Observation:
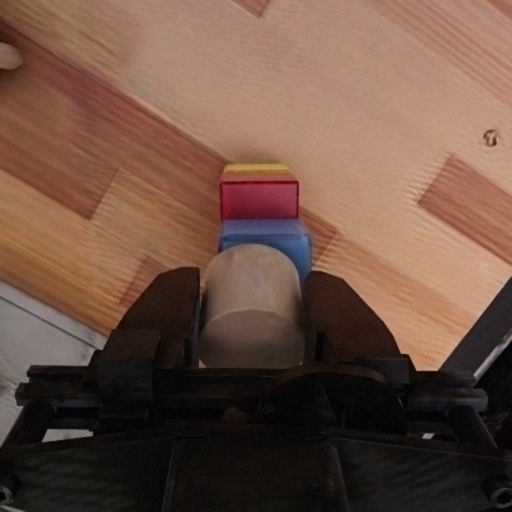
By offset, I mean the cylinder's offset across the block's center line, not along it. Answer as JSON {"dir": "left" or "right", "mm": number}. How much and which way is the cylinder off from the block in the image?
{"dir": "left", "mm": 4}

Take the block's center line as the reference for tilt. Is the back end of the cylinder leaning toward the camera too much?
No

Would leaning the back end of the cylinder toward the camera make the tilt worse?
No

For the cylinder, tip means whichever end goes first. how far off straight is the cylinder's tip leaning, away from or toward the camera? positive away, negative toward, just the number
-21°

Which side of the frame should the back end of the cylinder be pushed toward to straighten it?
Right

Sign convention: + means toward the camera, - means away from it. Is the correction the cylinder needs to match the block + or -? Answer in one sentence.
The correction is -.
